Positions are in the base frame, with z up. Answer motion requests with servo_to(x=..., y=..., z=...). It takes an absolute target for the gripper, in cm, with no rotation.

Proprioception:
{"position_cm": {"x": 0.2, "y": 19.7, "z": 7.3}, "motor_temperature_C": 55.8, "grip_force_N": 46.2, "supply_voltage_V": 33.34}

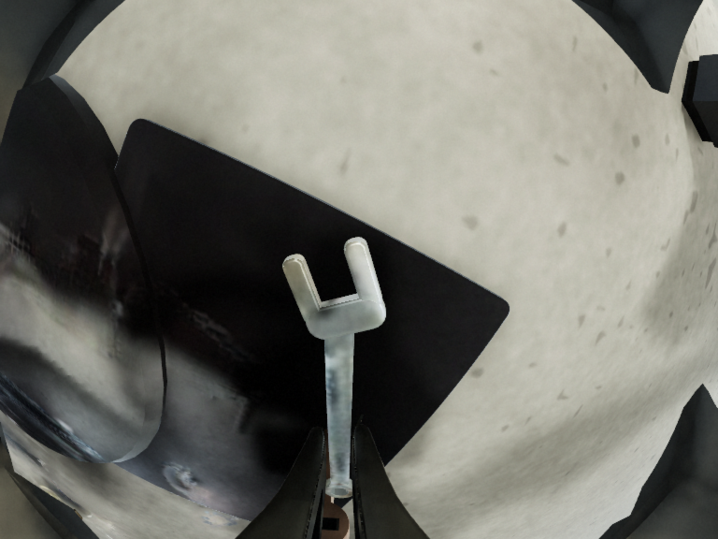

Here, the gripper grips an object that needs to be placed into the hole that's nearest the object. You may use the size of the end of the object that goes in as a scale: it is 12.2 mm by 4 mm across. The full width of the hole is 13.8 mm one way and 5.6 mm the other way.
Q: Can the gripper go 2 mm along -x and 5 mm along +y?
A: servo_to(x=0.0, y=20.2, z=7.3)
